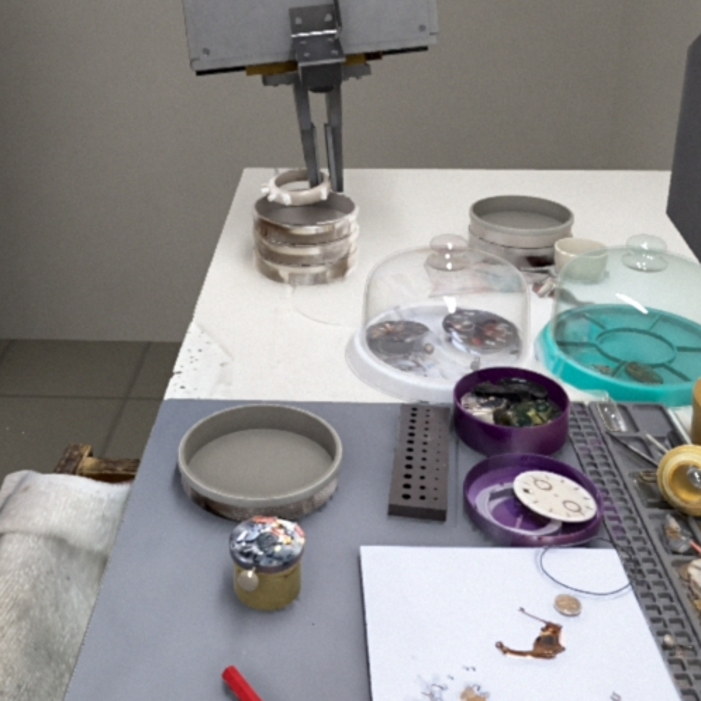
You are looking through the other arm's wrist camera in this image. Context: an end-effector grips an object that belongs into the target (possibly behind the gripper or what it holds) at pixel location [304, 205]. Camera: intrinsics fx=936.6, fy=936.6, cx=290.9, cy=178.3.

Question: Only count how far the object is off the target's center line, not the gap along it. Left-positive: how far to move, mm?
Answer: -3 mm
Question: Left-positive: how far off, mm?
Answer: 3 mm
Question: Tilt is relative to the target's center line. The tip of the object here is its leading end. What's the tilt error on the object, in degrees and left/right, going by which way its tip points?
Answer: 3.9° right
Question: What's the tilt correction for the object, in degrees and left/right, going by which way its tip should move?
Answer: 3.9° left
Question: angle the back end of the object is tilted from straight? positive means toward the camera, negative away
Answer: +5.4°
